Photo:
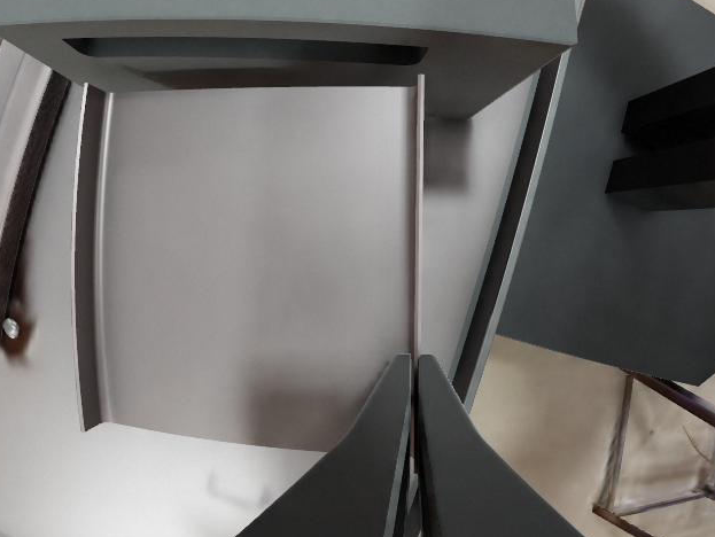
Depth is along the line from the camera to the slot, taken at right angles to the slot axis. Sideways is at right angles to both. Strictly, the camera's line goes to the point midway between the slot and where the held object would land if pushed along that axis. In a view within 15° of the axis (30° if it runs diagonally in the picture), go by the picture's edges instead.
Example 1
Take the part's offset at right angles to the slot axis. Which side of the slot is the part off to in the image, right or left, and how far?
Right, 1.6 mm
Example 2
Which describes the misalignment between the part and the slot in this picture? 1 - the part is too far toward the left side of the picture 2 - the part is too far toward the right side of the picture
2
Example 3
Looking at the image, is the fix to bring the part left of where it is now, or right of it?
The fix is to bring it left.
